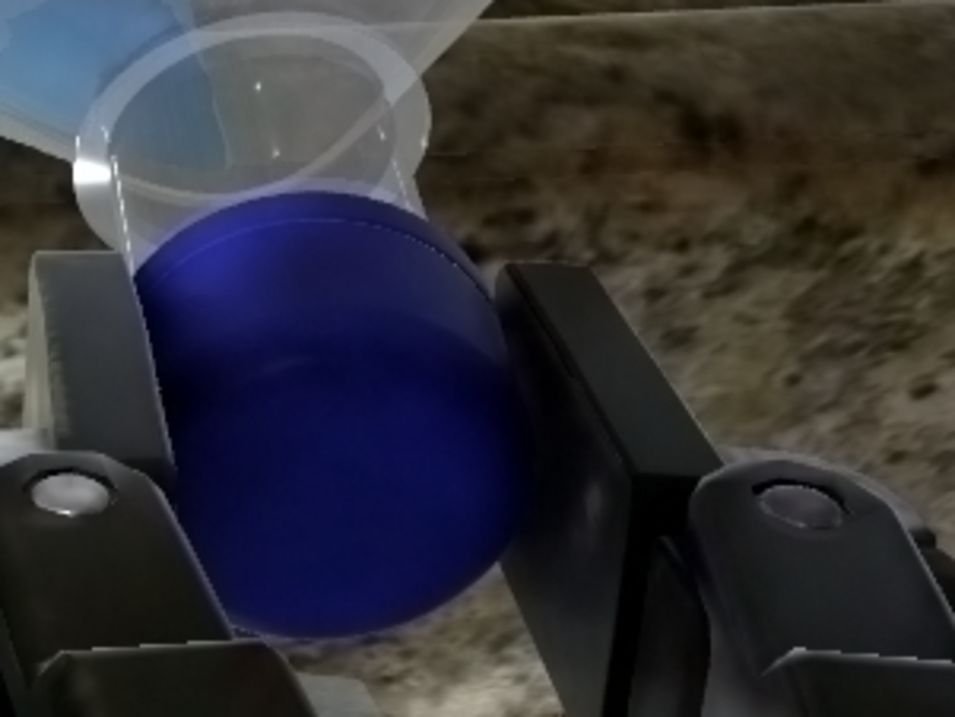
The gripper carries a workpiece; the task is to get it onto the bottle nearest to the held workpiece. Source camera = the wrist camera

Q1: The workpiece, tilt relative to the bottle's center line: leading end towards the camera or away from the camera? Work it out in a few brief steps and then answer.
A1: Leading end at x=298, y=353
10 mm back along its center line: x=315, y=431
If it were straight, that would be at x=325, y=457
The difference has a component of 22.4 px towards the camera
At about 7.31 px/mm, that's 22.4 / 7.31 = 3.1 mm
Its rear end leans asin(3.1 / 10) = 18° that way, so its leading end points away from the camera
=> Away
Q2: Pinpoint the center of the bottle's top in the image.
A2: x=281, y=283
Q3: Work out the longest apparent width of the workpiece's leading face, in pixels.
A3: 395
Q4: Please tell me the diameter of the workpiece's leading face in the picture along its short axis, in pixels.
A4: 312
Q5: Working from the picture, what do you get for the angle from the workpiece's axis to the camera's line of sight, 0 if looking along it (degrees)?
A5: 37
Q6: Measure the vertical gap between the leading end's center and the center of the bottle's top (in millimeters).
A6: 7.2
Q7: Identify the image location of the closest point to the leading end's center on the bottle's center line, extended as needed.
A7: x=299, y=353
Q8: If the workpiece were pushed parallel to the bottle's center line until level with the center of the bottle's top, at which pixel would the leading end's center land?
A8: x=279, y=282
